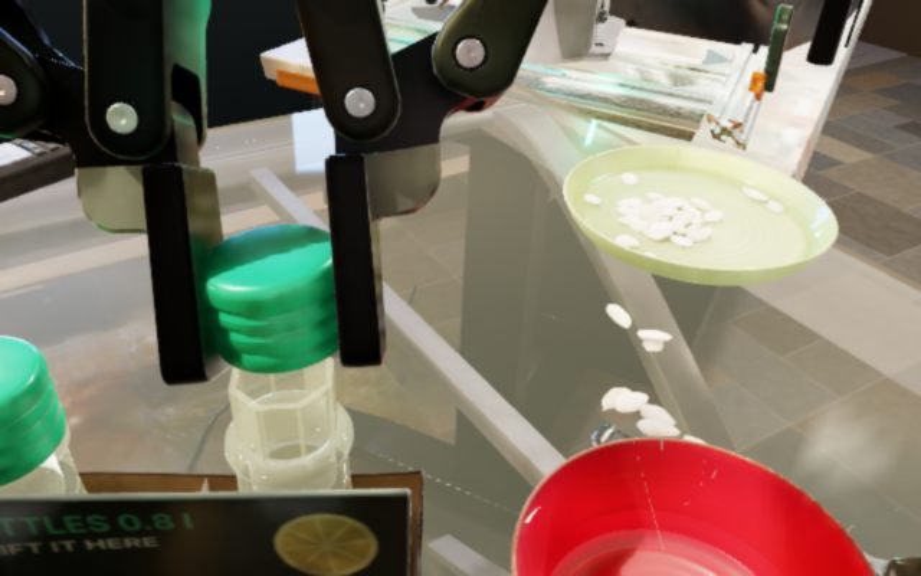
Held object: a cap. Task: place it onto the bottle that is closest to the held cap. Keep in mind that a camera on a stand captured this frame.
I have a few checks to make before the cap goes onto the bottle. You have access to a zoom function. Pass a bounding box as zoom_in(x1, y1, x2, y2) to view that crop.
zoom_in(180, 210, 440, 470)
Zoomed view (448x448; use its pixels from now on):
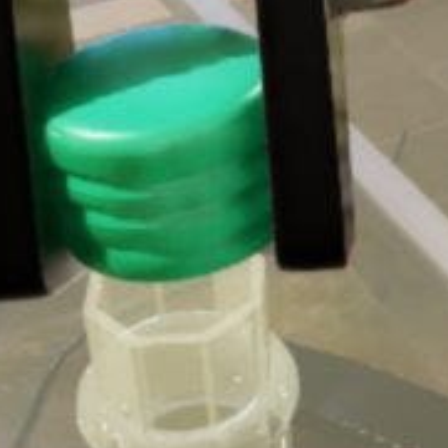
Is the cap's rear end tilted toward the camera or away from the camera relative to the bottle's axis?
Away
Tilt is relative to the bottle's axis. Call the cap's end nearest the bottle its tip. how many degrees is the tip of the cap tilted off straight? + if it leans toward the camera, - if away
+4°
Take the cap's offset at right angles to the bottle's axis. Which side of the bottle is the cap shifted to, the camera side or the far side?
The far side, 3.3 mm.
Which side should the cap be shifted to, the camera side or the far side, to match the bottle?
The camera side, 3.3 mm.
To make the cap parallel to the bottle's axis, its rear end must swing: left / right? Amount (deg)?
Right, 5 degrees
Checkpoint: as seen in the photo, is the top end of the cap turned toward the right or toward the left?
left
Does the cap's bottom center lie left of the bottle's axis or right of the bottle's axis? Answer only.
Right
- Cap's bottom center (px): [184, 214]
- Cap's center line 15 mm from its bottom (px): [158, 95]
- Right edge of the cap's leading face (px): [301, 192]
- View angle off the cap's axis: 57 degrees
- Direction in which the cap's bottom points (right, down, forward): [0.06, 0.85, 0.52]
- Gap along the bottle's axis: 6.8 mm
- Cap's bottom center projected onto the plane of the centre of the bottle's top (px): [190, 262]
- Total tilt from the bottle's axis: 6 degrees
